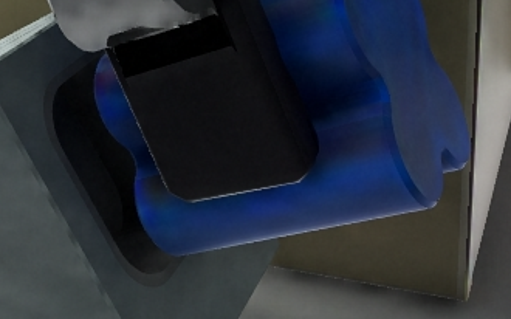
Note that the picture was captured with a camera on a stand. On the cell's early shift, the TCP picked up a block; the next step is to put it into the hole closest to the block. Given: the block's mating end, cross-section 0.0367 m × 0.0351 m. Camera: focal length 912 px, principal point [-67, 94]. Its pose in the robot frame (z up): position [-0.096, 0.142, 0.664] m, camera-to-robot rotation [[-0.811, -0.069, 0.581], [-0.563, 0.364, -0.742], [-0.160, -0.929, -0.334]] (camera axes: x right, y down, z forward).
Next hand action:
Swing the block's tail end 3.6° toward the top of the picture, pivoting on its leading end. Roll it 9.6° anticlockwise, as seen from its tail end. Then slide it straight in.
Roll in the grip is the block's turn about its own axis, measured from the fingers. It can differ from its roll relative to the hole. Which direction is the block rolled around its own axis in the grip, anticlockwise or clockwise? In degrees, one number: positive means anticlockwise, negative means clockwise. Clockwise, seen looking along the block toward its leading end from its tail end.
-7.4
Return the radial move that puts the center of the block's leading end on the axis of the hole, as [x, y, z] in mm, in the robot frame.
[-0.1, 0.1, -0.3]
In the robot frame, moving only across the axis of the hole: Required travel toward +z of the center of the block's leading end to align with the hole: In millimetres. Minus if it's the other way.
-0.3
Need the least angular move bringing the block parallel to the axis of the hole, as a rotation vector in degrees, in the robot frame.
[0, 4, 0]
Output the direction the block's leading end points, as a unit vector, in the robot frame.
[0.93, 0.00, -0.37]
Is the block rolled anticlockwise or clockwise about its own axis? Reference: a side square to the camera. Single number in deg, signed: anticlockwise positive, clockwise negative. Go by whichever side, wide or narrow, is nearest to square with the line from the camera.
6.7
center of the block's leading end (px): [168, 138]
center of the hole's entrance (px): [137, 151]
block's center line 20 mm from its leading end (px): [278, 106]
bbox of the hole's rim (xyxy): [52, 45, 209, 273]
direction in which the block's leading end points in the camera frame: [-0.69, 0.28, 0.67]
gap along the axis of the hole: 6.7 mm
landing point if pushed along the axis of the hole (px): [136, 150]
